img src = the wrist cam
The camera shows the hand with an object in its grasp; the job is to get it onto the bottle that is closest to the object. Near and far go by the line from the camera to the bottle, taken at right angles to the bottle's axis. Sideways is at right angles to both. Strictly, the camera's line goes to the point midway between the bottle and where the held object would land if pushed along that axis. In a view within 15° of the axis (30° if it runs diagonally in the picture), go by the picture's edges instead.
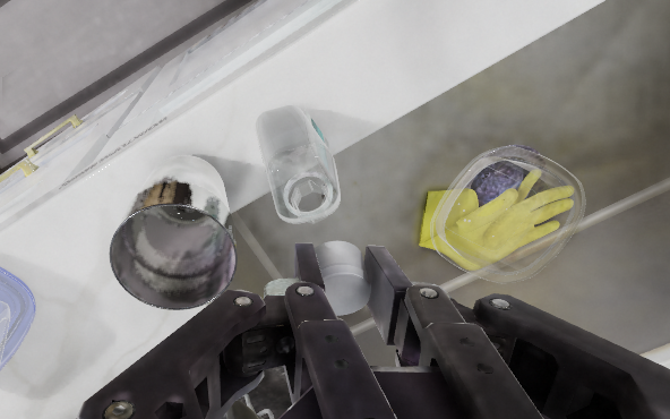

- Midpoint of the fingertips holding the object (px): (335, 265)
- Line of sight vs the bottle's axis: 29 degrees
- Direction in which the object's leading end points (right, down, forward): [0.02, -0.63, 0.77]
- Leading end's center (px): (334, 261)
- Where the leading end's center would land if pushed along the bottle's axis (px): (318, 223)
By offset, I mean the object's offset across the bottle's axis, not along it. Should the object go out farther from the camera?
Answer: No
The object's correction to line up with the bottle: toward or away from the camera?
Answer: Toward
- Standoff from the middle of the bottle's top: 33 mm
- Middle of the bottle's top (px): (313, 206)
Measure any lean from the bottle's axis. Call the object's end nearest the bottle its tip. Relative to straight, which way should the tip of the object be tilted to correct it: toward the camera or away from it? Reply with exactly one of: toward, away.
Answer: away
